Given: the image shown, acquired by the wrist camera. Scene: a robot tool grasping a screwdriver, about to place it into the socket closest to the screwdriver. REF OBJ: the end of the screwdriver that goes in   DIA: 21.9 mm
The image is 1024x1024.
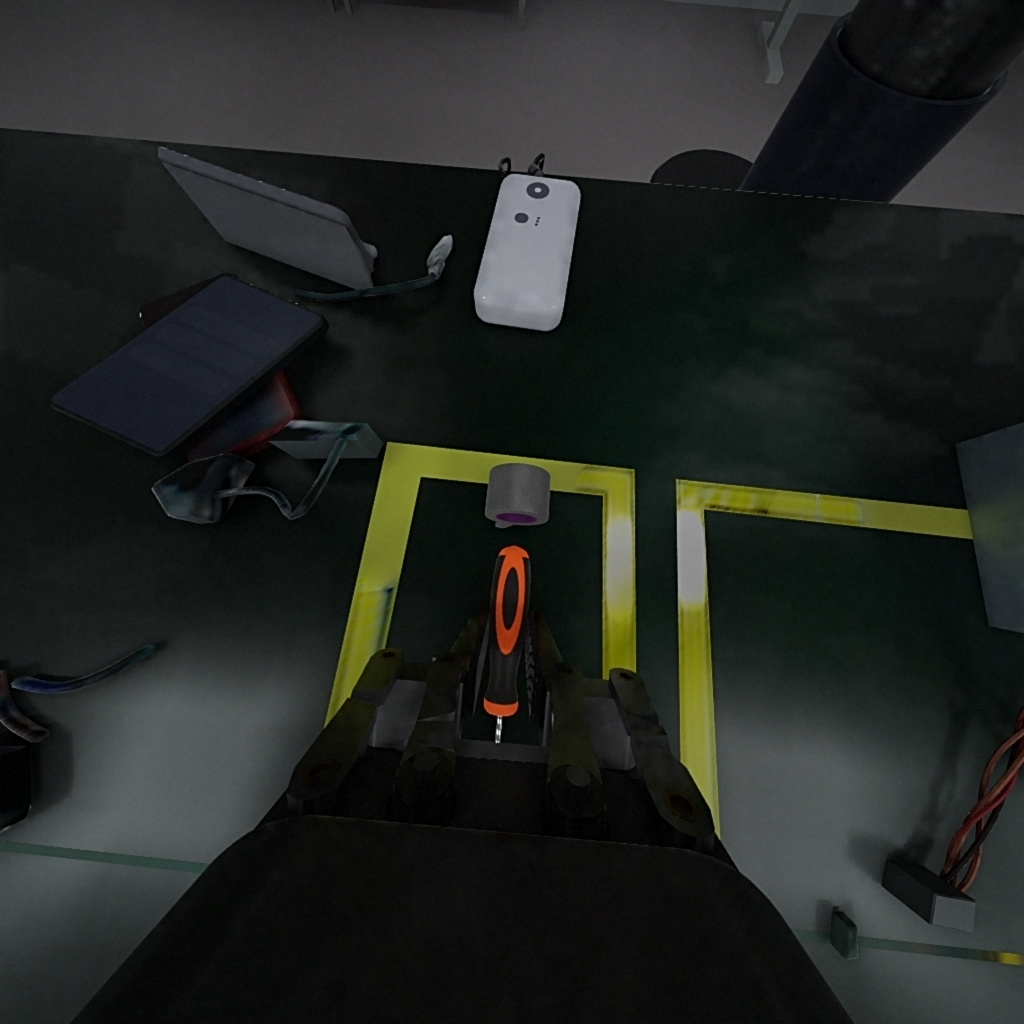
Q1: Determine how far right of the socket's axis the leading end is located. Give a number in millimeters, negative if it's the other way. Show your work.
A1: Leading end at (514, 545), socket at (516, 518)
Gap along the axis ≈ 16.7 mm
Pushed straight in, it lands at (516, 519)
Its miss has a component of 0.6 px right
Scale that way ≈ 1.62 px/mm
Offset = 0.6 / 1.62 = 0.4 mm
So: 0.4
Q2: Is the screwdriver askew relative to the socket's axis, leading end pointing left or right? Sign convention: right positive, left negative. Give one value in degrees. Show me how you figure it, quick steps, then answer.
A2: Leading end at (514, 545)
50 mm back along its center line: (506, 633)
If it were straight, that would be at (507, 633)
The difference has a component of 0.5 px left
At about 1.78 px/mm, that's 0.5 / 1.78 = 0.3 mm
Its tail end leans asin(0.3 / 50) = 0° that way
So: 0
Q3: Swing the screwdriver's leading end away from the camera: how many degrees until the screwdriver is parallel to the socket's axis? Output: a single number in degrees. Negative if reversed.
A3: 0
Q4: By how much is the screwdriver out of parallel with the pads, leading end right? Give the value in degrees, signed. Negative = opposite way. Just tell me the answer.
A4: 1
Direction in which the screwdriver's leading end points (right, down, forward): [0.09, -0.96, 0.25]
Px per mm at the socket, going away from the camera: 0.4
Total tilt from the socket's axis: 0 degrees
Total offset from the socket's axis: 1.7 mm
